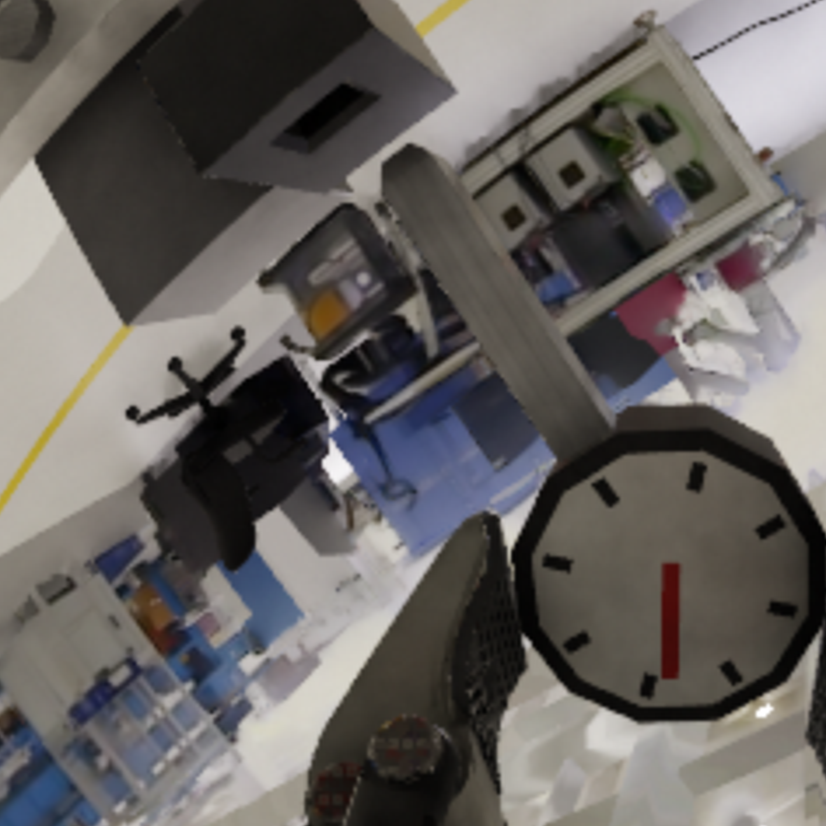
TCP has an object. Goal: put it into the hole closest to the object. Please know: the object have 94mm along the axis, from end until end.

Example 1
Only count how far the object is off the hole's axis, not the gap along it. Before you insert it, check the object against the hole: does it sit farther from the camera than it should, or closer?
Farther
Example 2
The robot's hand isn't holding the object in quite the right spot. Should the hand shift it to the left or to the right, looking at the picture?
It should shift it to the left.
